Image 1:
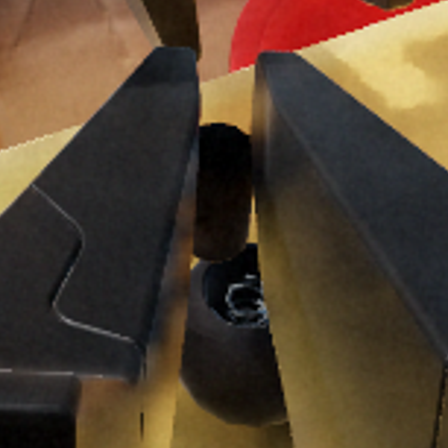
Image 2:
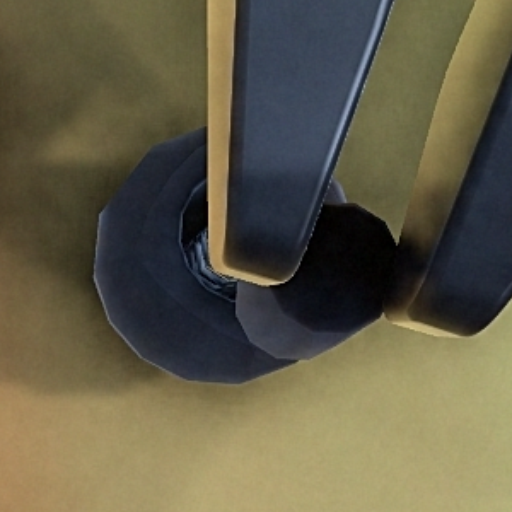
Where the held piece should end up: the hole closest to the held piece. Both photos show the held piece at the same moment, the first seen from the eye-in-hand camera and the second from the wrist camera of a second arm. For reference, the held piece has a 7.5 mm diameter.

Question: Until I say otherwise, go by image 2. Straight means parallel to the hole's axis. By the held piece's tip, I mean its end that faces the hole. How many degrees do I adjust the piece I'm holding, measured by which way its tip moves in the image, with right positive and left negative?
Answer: -6°

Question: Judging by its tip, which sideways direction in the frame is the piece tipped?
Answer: Right

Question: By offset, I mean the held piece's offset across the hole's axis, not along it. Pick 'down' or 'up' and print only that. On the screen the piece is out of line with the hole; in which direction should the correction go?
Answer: up

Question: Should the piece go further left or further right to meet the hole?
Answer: left

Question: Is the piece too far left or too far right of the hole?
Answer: right

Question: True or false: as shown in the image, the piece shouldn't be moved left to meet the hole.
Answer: False
